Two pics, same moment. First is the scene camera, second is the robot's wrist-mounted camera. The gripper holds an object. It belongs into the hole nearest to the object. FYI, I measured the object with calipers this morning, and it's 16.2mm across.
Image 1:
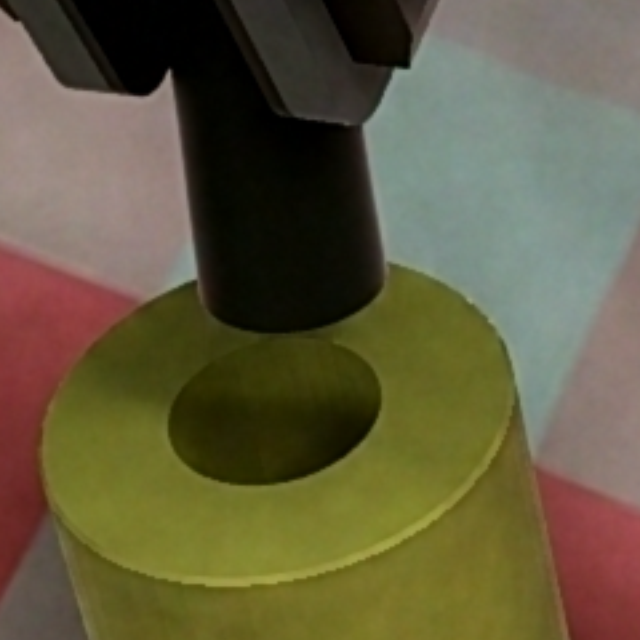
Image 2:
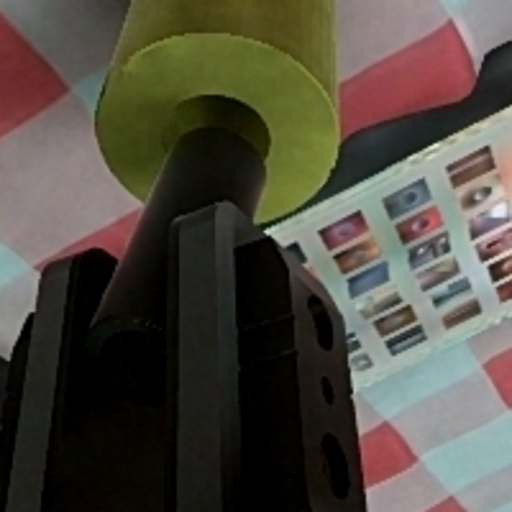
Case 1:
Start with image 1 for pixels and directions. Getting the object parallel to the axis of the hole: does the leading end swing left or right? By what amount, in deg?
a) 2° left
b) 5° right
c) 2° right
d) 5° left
b

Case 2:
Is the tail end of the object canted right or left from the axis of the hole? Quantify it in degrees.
right, 5°

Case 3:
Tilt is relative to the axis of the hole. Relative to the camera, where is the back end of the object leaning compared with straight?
Away from the camera

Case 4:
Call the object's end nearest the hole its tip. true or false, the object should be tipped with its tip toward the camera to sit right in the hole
false

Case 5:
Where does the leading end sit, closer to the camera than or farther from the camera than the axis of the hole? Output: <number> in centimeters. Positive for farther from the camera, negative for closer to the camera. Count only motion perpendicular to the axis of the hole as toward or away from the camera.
0.0

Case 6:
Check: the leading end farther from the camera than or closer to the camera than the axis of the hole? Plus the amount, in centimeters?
0.0 cm
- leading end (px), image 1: (294, 286)
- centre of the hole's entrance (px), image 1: (274, 410)
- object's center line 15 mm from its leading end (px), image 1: (271, 133)
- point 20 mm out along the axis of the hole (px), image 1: (230, 237)
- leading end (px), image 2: (216, 170)
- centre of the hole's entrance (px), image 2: (215, 139)
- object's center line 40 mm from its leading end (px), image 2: (146, 343)
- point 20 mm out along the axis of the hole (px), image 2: (202, 219)
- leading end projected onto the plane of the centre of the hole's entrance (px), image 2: (223, 121)
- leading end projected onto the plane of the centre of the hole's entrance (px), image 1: (321, 396)

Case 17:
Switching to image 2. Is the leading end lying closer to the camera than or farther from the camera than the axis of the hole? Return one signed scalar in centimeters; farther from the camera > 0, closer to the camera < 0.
-0.4

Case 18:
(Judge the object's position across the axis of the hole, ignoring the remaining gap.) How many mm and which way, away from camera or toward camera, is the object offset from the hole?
4 mm toward the camera.
